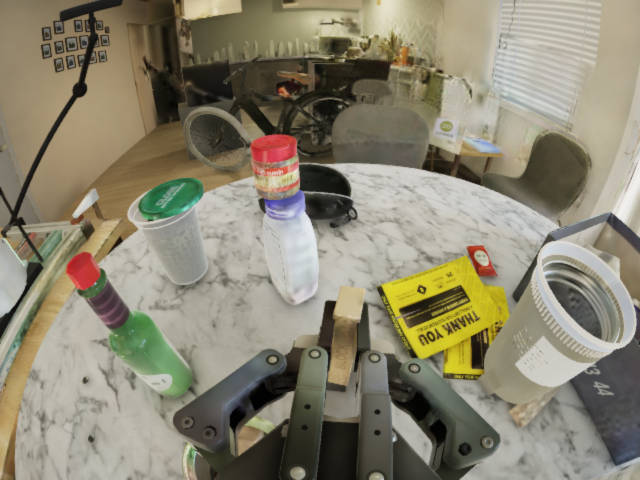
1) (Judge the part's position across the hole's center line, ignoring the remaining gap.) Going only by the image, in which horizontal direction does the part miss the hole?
Rightward
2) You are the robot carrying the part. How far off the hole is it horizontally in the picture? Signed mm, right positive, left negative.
+3 mm
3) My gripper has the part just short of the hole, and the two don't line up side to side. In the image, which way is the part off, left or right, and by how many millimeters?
Right, 3 mm
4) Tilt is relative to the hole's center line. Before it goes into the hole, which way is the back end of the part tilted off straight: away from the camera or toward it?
The back end is tilted 7° away from the camera.
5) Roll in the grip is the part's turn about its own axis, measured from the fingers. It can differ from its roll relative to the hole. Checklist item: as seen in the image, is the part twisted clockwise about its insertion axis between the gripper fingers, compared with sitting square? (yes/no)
Yes
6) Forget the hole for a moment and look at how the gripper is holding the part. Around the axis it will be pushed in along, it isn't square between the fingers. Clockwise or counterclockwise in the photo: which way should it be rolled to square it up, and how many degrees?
counterclockwise, 8 degrees
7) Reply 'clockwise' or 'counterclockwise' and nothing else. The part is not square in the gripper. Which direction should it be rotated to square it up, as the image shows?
counterclockwise
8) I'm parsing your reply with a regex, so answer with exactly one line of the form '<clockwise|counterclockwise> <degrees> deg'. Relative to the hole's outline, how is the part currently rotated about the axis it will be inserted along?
clockwise 7 deg
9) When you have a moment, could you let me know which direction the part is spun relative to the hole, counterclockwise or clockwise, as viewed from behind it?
Clockwise
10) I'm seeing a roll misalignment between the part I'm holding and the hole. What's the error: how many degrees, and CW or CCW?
7° CW
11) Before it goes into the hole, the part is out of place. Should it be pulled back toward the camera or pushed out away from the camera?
Pushed out
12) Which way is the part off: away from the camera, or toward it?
toward
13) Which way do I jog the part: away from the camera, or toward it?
away
